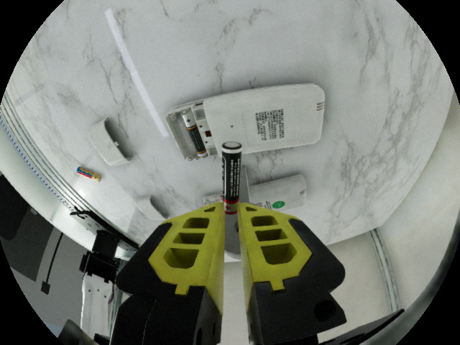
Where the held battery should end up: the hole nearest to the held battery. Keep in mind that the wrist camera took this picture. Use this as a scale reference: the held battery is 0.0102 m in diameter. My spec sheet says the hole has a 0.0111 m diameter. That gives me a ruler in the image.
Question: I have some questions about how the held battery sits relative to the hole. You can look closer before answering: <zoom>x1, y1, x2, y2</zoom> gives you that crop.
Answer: <zoom>190, 150, 290, 250</zoom>
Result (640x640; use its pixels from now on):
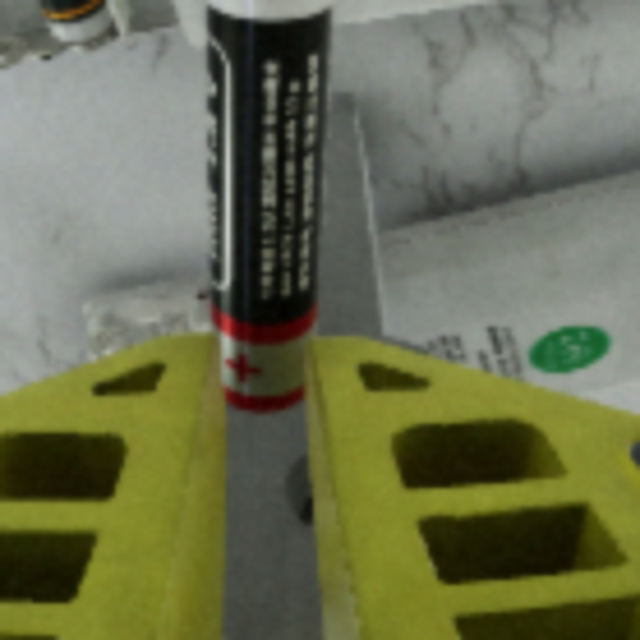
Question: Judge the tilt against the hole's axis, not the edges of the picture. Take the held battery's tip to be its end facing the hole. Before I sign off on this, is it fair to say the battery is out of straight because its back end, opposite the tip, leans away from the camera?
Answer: Yes
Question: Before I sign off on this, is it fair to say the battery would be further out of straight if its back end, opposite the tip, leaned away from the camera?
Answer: Yes
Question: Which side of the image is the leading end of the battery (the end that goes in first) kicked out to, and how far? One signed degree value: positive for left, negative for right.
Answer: 16°
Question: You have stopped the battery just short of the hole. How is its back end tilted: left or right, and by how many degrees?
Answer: Right, 16°
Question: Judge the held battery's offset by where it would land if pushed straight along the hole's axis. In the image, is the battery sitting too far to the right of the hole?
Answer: No
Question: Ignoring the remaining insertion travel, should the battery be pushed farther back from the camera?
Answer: Yes.
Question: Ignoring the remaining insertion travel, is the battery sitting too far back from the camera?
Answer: No.
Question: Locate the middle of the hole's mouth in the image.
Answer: (328, 485)
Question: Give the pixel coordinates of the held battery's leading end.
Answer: (262, 388)
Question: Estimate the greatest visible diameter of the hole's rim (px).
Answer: 90 px
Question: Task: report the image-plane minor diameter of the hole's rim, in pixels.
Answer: 79 px
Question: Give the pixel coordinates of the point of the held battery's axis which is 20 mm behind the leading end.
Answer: (265, 224)
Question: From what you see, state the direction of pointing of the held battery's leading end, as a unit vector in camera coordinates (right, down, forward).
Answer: [-0.01, 0.87, 0.50]
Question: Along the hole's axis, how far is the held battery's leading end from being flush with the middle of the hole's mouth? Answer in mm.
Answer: 28 mm
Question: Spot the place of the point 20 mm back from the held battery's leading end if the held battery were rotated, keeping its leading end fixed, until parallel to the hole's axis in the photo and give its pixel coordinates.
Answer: (214, 268)
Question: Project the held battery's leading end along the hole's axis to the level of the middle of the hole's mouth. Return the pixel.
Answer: (310, 506)
